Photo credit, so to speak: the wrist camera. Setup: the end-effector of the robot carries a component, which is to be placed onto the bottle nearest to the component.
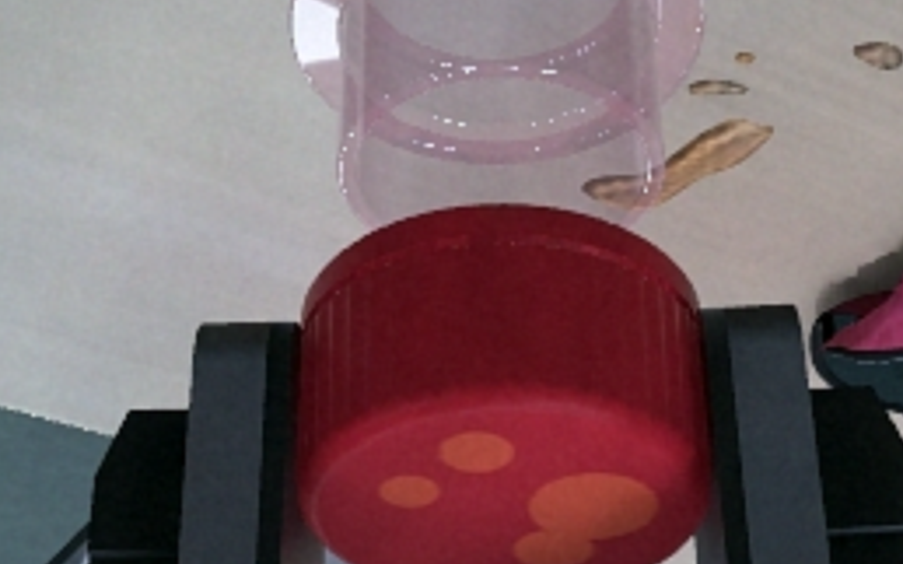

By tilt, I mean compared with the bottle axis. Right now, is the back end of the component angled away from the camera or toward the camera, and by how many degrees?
Toward the camera, 2.3 degrees
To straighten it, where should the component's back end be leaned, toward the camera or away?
It should be leaned away from the camera.
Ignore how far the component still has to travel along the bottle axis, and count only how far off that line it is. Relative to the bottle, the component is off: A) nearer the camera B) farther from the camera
B
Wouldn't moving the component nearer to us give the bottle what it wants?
Yes
